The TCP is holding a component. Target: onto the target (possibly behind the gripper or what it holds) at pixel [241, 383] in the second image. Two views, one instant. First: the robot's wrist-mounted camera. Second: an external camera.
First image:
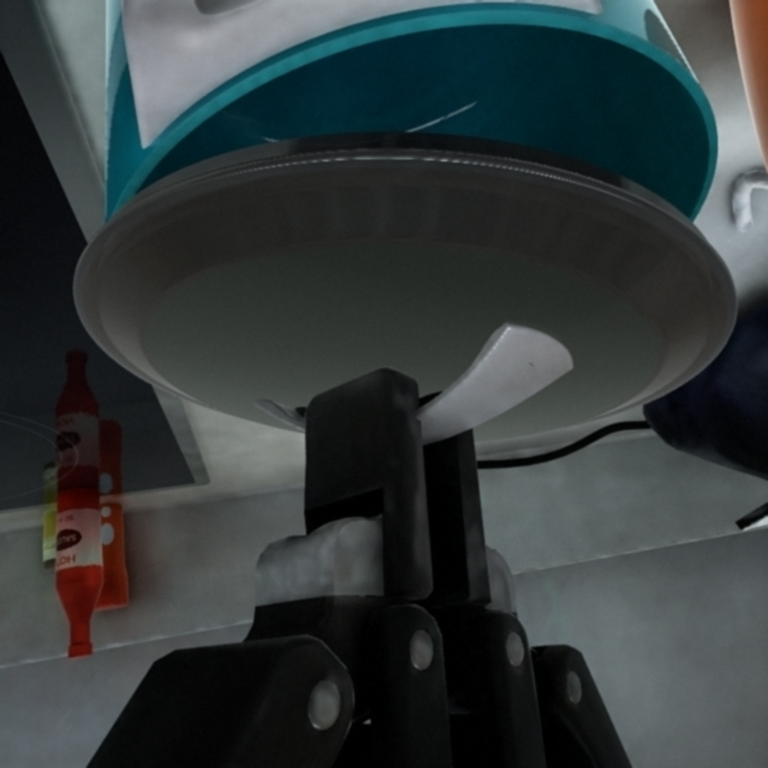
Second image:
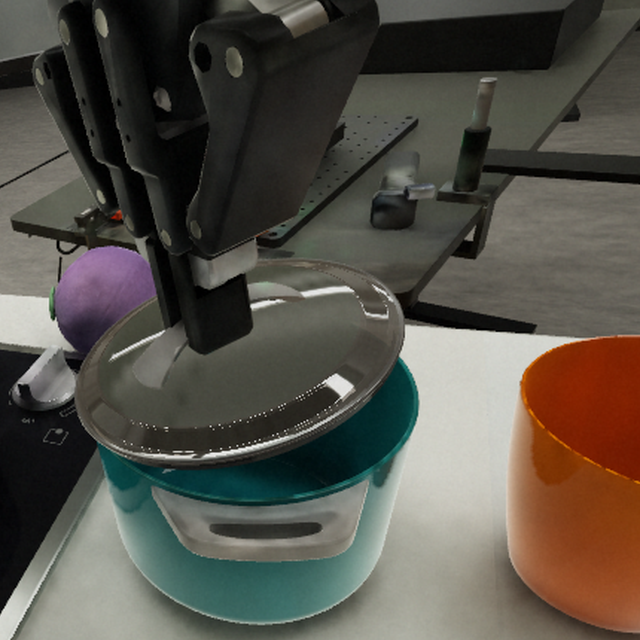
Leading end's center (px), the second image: (224, 356)
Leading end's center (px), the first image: (400, 335)
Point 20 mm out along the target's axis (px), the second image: (240, 338)
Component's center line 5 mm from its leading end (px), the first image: (399, 359)
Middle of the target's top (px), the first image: (416, 273)
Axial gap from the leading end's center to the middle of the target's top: 12.5 mm
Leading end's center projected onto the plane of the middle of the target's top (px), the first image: (388, 279)
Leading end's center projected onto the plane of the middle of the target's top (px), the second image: (225, 383)
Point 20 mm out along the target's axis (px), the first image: (438, 365)
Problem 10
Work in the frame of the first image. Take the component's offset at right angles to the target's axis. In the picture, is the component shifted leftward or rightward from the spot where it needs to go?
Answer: It's shifted leftward.
